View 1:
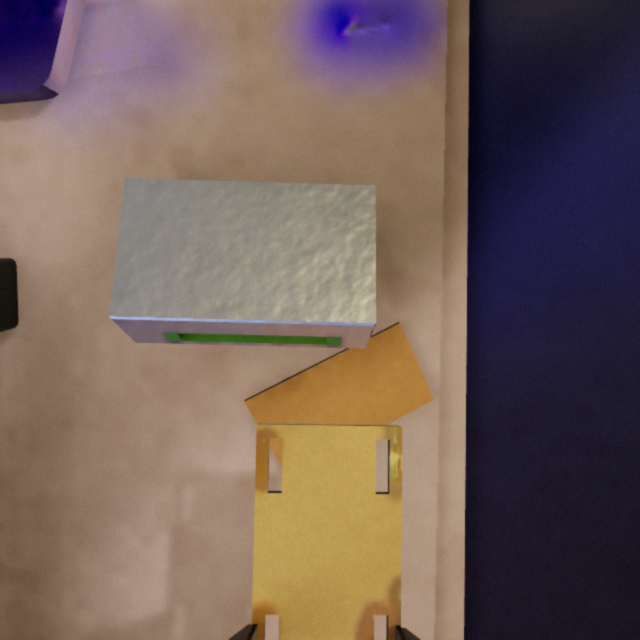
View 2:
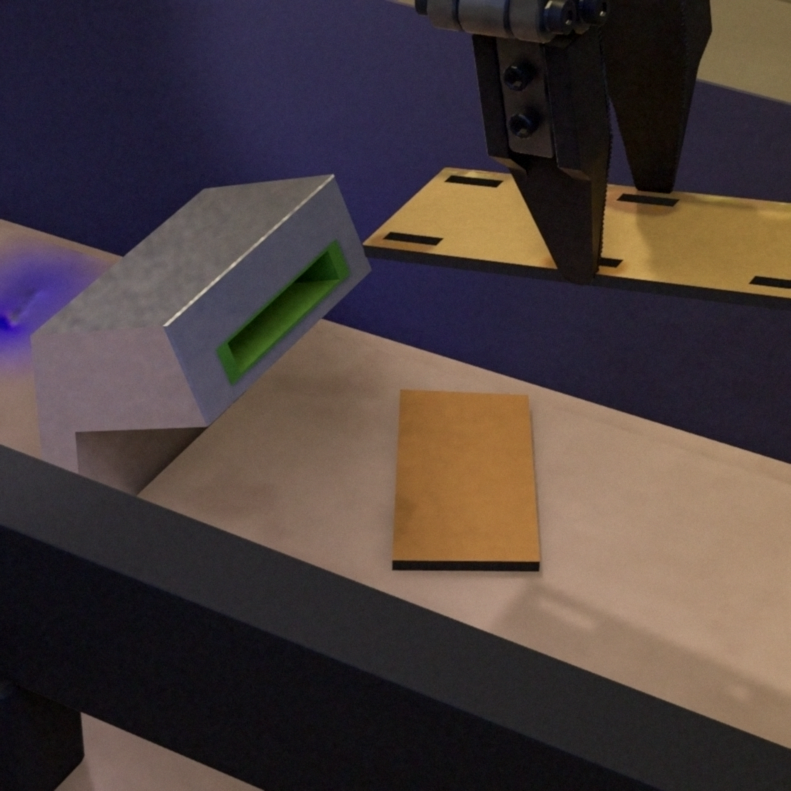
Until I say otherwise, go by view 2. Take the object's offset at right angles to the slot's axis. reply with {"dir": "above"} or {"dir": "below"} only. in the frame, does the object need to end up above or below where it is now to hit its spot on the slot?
{"dir": "below"}
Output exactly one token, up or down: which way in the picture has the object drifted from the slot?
up
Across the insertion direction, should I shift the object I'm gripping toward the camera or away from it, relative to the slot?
I should shift it toward the camera.
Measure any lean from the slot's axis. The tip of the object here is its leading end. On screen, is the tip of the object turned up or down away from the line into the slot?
up
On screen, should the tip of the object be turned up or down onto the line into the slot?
down
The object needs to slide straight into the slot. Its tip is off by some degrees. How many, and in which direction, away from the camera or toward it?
6 degrees, toward the camera.
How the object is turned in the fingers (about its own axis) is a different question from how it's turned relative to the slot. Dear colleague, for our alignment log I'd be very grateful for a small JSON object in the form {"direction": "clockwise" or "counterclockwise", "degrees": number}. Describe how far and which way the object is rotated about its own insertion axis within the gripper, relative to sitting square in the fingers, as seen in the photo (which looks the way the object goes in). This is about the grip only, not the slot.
{"direction": "clockwise", "degrees": 2}
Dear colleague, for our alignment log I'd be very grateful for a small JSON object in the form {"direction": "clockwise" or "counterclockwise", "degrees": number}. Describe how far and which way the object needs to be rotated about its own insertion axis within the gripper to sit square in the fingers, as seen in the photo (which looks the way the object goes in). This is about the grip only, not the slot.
{"direction": "counterclockwise", "degrees": 2}
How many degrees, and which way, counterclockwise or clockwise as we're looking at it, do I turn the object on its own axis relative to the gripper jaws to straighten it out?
2 degrees counterclockwise
